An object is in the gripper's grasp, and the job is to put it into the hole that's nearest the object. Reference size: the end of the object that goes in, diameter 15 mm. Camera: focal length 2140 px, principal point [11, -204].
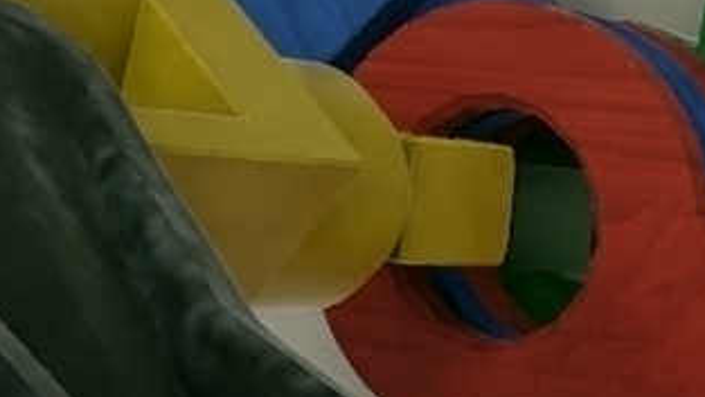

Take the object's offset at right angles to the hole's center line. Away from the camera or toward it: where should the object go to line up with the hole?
Toward it
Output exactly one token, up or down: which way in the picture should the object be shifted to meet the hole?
down
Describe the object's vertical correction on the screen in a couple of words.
Move it down
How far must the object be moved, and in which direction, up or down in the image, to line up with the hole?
1.9 mm down
